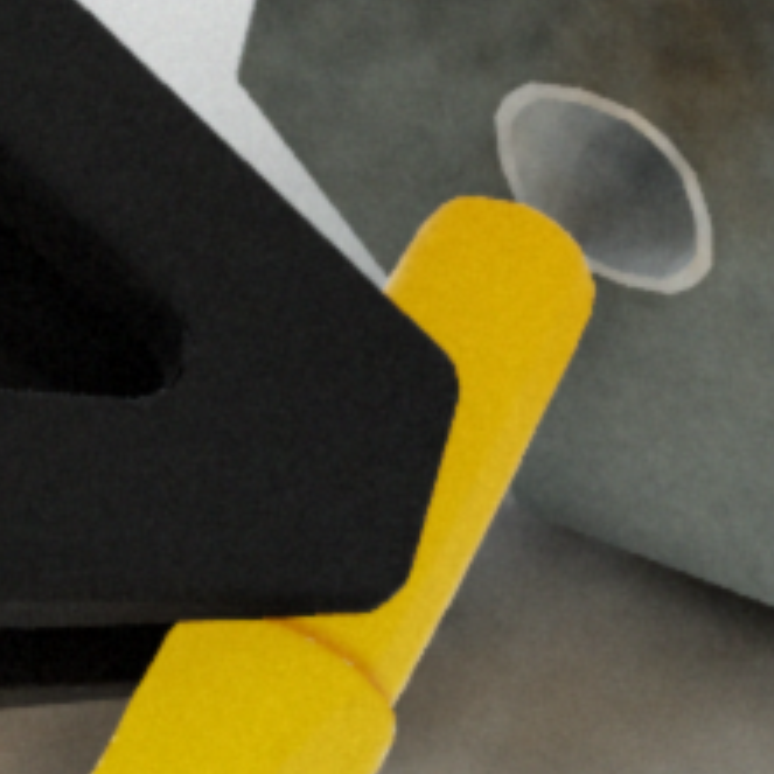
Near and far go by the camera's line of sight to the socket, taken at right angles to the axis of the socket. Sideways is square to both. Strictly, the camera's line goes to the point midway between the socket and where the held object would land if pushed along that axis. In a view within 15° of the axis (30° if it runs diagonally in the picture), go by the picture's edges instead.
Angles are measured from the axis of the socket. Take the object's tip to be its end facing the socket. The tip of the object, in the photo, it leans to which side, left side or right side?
left
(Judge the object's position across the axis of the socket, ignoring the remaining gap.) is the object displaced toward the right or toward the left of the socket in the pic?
toward the left
